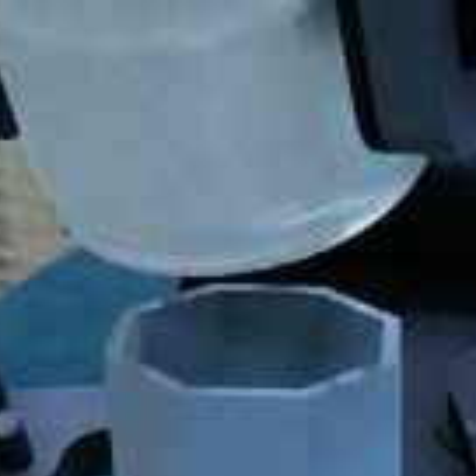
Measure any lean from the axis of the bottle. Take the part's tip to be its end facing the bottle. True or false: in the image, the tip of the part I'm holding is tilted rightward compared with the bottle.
True
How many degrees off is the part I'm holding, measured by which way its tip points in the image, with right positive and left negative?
11°
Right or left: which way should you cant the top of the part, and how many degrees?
Right, 11 degrees
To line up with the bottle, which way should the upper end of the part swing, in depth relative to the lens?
Away from the lens
